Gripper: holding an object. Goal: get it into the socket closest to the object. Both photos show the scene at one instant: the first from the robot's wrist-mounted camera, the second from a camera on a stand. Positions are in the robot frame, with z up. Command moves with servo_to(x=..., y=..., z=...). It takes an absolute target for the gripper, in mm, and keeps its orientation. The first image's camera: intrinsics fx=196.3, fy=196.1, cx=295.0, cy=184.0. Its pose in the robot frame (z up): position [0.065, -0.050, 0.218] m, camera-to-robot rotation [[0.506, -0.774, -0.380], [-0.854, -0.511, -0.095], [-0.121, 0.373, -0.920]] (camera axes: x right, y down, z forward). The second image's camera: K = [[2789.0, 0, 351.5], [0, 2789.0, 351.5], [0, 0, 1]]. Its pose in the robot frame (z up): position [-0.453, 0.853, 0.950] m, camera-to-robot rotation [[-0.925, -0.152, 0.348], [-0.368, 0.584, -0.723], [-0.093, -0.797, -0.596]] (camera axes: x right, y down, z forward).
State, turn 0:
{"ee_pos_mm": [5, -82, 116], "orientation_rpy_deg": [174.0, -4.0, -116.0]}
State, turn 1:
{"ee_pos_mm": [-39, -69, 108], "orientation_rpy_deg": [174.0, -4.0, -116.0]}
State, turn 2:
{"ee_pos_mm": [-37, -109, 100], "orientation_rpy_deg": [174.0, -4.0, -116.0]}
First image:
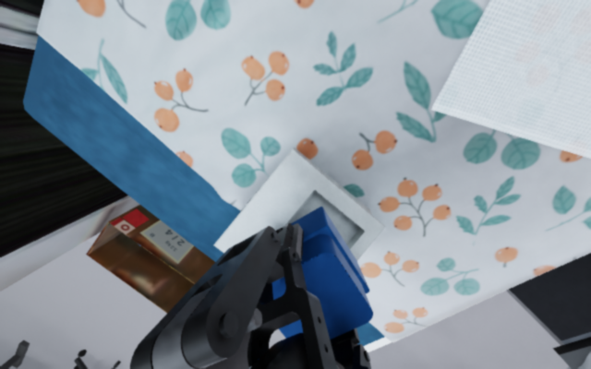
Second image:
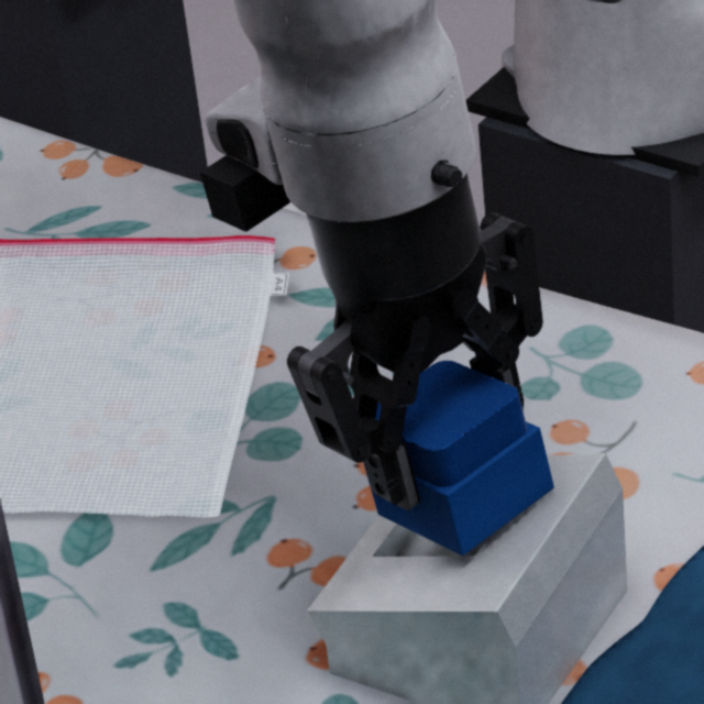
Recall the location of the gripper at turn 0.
[5, -82, 116]
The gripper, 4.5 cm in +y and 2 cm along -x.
servo_to(x=-57, y=-64, z=100)
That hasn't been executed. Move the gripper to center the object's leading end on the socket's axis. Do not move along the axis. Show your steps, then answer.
Now at [-37, -109, 100]
Move by [12, -4, -5]
x: -37 + 12 = -25
y: -109 - 4 = -113
z: 100 - 5 = 95
Final answer: servo_to(x=-25, y=-113, z=95)
